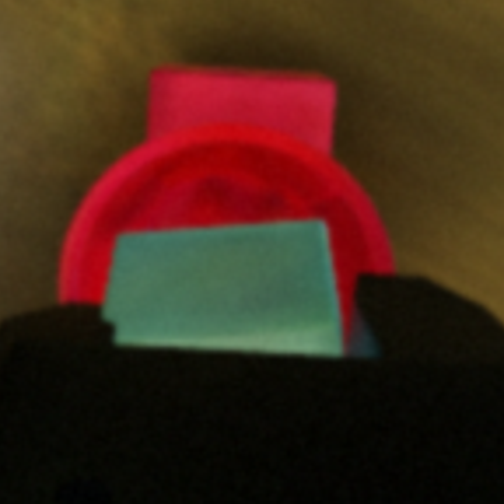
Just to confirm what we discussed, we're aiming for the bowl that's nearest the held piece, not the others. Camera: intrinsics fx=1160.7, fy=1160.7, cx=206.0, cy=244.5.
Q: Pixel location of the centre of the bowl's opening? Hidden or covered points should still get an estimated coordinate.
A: [226, 291]
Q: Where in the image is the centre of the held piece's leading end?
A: [228, 315]
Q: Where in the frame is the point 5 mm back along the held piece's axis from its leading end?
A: [228, 338]
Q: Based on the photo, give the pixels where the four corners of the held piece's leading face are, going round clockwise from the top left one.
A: [114, 229], [325, 214], [333, 395], [140, 407]
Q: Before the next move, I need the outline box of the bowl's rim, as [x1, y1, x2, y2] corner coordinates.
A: [75, 141, 377, 435]
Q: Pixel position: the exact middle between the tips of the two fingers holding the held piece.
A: [229, 389]
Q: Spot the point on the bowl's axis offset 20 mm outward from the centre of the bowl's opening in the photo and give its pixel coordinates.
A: [226, 329]
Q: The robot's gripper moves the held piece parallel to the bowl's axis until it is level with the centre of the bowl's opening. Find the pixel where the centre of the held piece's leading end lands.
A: [227, 261]
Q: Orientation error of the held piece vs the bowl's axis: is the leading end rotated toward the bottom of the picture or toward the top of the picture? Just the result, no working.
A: up
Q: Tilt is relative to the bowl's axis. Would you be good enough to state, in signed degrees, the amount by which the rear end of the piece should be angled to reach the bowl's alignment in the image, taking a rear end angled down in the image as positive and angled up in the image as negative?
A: -17°
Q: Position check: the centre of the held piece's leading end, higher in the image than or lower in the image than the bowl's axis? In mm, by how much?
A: higher, 4 mm
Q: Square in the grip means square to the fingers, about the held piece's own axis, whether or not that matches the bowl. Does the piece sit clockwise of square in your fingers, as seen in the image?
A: No
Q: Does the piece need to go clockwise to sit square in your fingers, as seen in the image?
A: Yes
